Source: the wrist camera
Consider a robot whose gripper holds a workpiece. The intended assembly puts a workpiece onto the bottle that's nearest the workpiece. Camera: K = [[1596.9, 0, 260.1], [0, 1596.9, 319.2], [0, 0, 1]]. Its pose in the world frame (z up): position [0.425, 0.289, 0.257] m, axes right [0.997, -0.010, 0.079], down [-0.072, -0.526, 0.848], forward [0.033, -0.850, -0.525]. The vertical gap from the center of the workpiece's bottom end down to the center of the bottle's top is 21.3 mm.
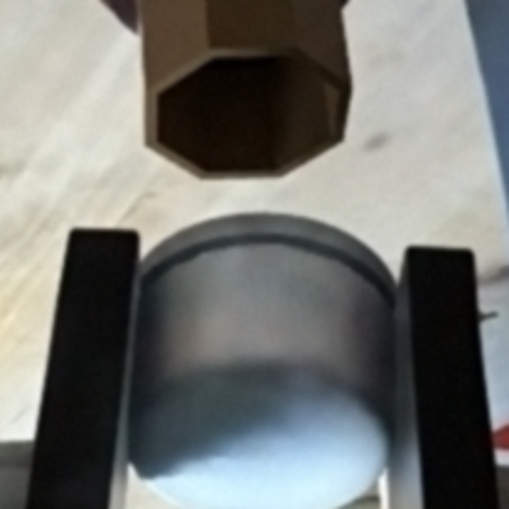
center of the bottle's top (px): [247, 116]
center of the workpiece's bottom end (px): [262, 309]
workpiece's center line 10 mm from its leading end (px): [261, 380]
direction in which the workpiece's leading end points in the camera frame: [0.02, -0.75, 0.66]
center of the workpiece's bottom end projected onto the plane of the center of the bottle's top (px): [248, 153]
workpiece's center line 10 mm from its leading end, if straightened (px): [270, 389]

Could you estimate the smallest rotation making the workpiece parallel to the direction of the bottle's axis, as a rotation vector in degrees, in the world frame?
[10, 5, 0]

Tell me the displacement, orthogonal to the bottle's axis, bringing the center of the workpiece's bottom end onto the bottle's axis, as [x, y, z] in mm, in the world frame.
[0.0, 6.7, 0.0]

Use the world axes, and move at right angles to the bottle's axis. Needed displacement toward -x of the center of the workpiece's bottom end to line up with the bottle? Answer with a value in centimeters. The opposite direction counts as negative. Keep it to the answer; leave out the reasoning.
0.0

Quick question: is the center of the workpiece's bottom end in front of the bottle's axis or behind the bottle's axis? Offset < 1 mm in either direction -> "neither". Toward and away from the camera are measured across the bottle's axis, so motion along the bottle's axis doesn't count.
behind

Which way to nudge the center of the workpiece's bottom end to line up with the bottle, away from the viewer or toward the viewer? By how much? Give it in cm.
0.7 cm toward

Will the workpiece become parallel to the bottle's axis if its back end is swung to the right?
yes

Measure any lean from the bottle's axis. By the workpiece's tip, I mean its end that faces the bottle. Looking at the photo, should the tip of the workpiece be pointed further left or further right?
It should be pointed further left.

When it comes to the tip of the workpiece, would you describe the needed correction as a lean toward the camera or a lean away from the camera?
Toward
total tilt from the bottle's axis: 11°
